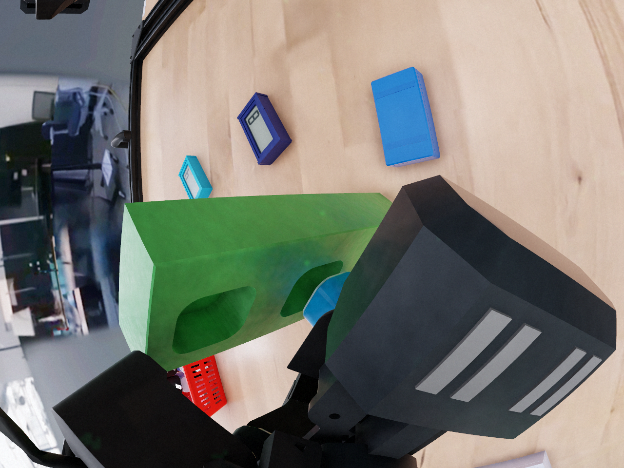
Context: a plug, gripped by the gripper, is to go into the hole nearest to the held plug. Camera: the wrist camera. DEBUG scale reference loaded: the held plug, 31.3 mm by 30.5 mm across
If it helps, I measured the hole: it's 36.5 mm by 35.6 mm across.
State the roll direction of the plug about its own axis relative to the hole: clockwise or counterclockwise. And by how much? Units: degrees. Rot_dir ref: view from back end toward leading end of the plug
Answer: Clockwise, 2°

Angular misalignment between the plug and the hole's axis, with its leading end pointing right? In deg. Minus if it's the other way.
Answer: -1

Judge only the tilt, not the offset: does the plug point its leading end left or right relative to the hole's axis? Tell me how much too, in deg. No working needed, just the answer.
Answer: Left, 1°
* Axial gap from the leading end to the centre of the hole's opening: 1.3 mm
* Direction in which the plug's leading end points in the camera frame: [-0.66, -0.60, 0.46]

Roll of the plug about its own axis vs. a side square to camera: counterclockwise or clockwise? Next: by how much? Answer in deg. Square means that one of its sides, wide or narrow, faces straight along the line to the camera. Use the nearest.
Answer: Counterclockwise, 36°

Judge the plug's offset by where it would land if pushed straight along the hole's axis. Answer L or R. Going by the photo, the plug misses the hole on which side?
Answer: R

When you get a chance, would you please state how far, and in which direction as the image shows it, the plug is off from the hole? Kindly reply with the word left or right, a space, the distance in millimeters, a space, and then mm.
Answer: right 3.8 mm

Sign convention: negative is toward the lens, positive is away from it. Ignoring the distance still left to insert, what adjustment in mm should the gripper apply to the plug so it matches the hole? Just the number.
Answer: -11.6

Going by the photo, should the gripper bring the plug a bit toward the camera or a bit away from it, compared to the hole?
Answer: A bit toward the camera, 11.6 mm.
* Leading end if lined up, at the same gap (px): (314, 290)
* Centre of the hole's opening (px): (312, 289)
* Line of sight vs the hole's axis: 68°
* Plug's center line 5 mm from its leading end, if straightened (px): (330, 297)
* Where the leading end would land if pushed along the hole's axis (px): (323, 289)
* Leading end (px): (324, 291)
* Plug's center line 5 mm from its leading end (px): (330, 297)
